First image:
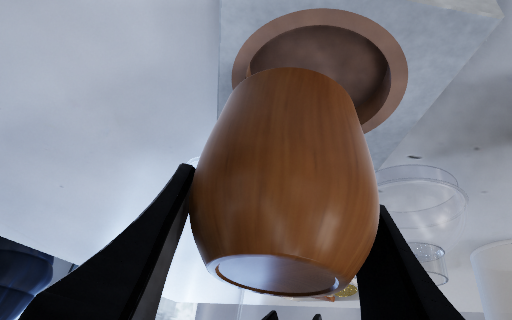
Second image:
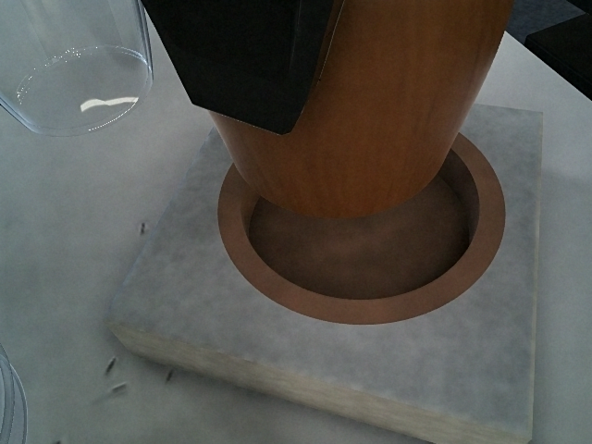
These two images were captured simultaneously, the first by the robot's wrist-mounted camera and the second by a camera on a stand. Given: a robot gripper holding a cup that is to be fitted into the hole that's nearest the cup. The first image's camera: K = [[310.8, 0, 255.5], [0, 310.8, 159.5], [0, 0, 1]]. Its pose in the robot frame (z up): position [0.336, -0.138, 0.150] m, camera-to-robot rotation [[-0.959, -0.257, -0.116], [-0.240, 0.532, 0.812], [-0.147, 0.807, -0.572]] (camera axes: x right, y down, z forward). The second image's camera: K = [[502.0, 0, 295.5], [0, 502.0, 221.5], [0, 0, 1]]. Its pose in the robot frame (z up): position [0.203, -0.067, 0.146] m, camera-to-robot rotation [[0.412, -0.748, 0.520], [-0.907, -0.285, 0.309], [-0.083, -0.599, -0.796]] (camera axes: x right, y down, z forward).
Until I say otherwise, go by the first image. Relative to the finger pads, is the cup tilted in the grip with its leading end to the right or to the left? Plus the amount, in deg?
0°

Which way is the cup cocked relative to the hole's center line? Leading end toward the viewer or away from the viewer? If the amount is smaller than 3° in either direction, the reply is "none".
none

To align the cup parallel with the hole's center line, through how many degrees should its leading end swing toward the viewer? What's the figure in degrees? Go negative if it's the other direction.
1

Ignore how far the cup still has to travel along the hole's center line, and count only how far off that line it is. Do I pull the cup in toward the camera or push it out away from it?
Pull it in toward the camera, 6.7 mm.

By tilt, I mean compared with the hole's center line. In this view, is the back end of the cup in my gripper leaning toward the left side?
No
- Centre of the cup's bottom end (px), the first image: [288, 119]
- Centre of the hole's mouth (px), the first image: [314, 91]
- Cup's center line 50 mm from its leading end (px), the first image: [281, 205]
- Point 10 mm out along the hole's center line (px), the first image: [313, 104]
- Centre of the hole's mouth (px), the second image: [357, 194]
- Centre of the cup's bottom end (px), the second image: [337, 133]
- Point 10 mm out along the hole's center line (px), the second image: [357, 173]
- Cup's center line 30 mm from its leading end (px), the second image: [337, 48]
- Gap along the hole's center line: 14.5 mm
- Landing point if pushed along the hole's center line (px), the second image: [338, 165]
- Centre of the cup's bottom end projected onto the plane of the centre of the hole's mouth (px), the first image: [291, 99]

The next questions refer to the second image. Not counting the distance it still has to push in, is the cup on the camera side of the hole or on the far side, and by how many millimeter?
On the far side, 12.3 mm.

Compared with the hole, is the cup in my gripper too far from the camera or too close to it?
It's too far from the camera.

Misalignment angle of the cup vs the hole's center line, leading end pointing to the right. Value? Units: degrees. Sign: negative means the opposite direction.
-1
